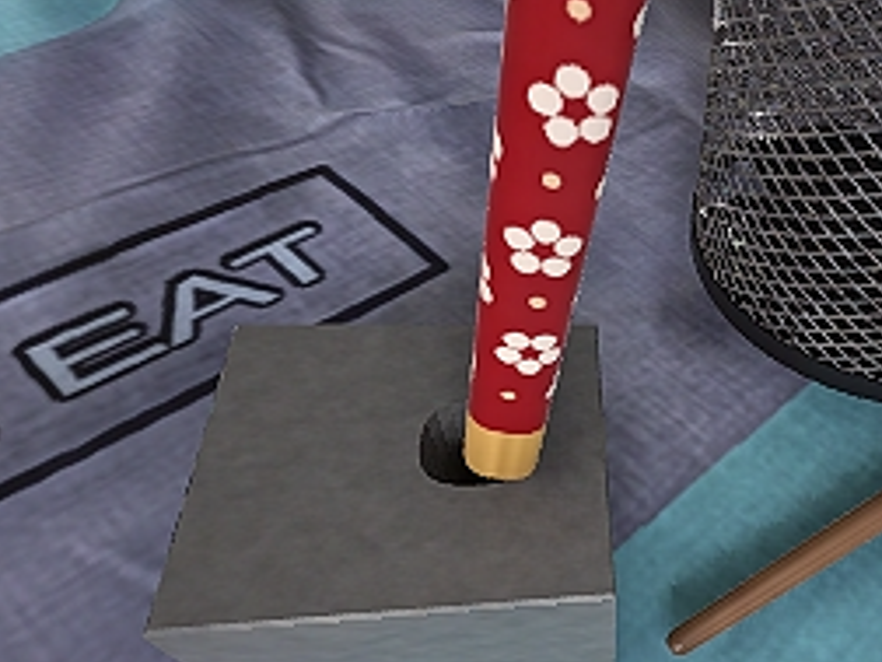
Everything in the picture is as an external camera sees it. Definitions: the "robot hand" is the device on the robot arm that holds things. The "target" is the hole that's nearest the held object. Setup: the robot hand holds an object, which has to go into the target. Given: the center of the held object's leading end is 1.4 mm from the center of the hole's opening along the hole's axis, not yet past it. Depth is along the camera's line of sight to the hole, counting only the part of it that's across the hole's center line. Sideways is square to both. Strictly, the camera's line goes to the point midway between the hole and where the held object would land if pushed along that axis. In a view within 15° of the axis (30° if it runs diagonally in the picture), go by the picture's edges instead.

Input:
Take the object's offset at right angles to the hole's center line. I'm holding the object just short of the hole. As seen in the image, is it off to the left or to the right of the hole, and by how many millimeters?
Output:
To the right, 2.3 mm
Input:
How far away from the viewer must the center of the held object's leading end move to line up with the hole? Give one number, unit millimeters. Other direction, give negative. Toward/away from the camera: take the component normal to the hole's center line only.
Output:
3.5
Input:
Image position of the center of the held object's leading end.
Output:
(500, 455)
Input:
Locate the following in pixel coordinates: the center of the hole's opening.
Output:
(475, 442)
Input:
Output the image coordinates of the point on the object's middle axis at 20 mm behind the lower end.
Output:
(522, 324)
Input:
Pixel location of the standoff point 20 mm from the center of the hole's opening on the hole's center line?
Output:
(440, 308)
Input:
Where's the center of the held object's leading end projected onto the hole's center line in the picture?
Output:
(473, 434)
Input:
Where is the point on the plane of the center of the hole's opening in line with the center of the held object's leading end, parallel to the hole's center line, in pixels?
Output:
(502, 462)
